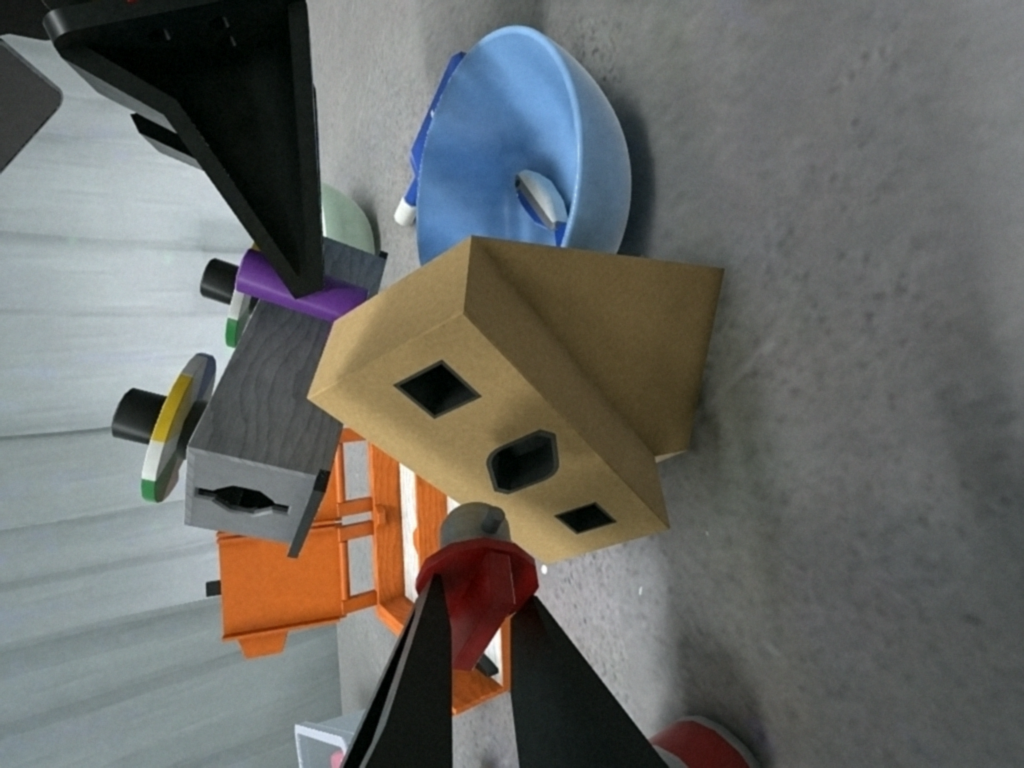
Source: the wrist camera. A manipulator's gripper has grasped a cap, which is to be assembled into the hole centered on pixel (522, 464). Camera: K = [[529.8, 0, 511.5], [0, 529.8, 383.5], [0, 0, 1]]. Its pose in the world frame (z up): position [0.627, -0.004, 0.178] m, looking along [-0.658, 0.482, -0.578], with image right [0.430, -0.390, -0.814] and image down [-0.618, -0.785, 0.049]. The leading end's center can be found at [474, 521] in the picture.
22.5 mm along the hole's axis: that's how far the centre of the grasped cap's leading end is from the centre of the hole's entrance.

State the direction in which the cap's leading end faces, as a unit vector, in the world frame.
[-0.26, 0.87, -0.42]

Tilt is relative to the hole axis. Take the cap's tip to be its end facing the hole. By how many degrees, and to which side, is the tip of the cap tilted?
6.1° to the left

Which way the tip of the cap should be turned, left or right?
It should be turned to the right.

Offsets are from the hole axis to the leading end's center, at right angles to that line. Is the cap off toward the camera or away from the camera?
toward the camera

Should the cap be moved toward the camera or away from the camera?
away from the camera

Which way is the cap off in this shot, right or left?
It's off to the left.

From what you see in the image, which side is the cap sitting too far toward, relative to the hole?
The left

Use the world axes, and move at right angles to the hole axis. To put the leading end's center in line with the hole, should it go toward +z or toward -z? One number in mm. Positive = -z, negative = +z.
13

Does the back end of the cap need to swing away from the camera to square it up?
Yes

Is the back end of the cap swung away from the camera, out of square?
No

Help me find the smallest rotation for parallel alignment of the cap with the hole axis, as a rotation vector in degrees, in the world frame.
[0, -6, -13]

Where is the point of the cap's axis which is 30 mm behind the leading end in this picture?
[481, 636]

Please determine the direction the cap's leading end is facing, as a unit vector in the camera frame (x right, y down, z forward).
[-0.11, -0.55, 0.83]

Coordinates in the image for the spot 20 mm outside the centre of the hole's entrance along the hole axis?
[523, 528]

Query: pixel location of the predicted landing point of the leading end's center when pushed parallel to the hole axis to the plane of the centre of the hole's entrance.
[478, 447]
